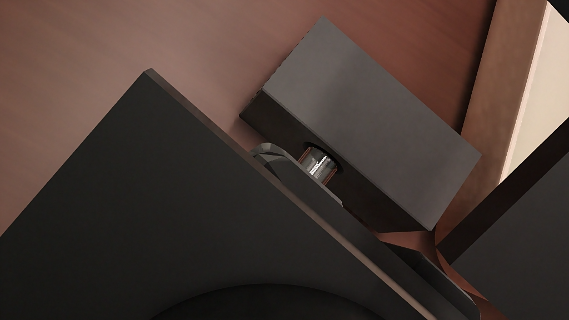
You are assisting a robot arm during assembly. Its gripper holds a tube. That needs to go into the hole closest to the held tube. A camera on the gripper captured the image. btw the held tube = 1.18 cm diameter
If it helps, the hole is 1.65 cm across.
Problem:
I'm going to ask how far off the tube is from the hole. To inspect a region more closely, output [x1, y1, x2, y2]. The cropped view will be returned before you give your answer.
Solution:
[260, 100, 360, 200]
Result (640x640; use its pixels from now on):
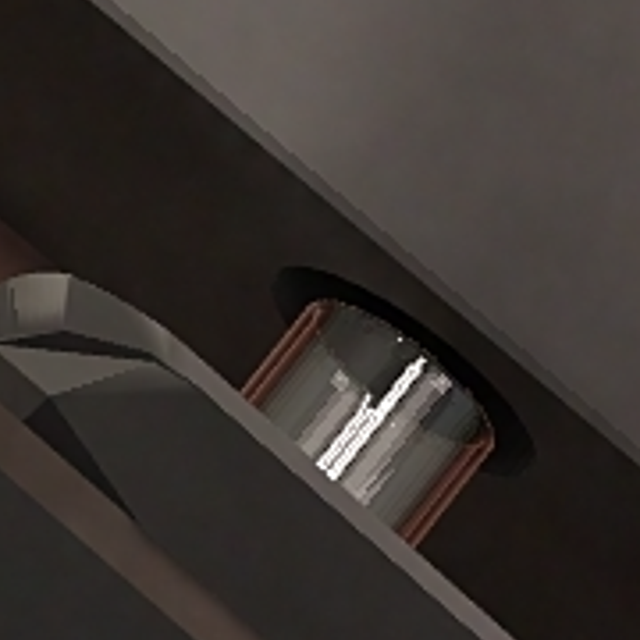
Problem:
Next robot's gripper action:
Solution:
It's lined up and straight, so guide it straight in.
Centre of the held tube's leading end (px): (401, 375)
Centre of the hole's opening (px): (401, 372)
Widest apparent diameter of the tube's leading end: 231 px
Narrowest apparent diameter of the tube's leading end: 69 px
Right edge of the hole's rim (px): (531, 471)
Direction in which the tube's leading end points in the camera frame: [0.61, -0.75, 0.26]
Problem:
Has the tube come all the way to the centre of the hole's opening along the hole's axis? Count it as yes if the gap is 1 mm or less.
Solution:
Yes
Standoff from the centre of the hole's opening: 0.2 mm
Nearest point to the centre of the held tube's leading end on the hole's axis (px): (399, 375)
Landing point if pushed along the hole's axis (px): (403, 372)
